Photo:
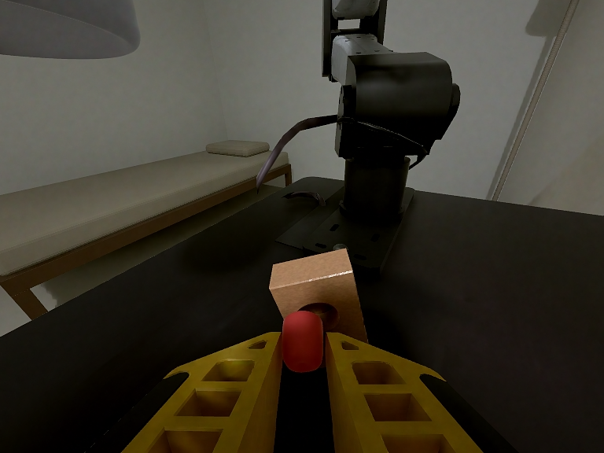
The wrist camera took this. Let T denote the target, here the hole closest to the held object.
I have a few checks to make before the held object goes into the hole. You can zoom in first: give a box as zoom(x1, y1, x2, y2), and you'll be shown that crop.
zoom(230, 240, 370, 380)
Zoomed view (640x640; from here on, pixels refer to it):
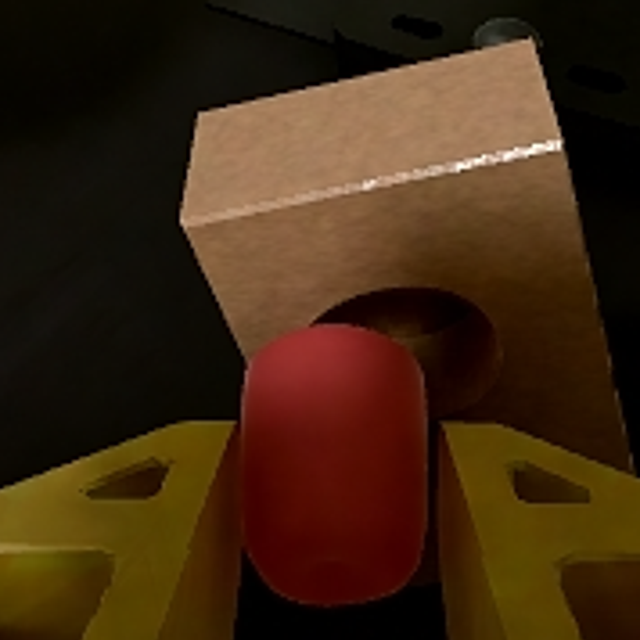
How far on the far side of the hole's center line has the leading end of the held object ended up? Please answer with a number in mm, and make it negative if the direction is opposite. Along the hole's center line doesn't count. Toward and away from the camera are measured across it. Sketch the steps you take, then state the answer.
Leading end at [334, 378], hole at [401, 358]
Gap along the axis ≈ 3.4 mm
Pushed straight in, it lands at [334, 346]
Its miss has a component of 14.0 px closer to the camera
Scale that way ≈ 7.31 px/mm
Offset = 14.0 / 7.31 = 1.9 mm
Answer: -1.9
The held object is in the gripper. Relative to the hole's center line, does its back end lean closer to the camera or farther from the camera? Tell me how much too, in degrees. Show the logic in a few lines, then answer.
Leading end at [334, 378]
10 mm back along its center line: [333, 486]
If it were straight, that would be at [334, 482]
The difference has a component of 4.7 px farther from the camera
At about 7.61 px/mm, that's 4.7 / 7.61 = 0.6 mm
Its back end leans asin(0.6 / 10) = 3° that way, so its leading end points closer to the camera
Answer: 3 degrees farther
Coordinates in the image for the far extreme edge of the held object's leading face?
[338, 431]
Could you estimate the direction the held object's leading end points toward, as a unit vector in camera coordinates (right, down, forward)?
[0.01, -0.54, 0.84]
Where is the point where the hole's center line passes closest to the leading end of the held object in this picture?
[404, 390]
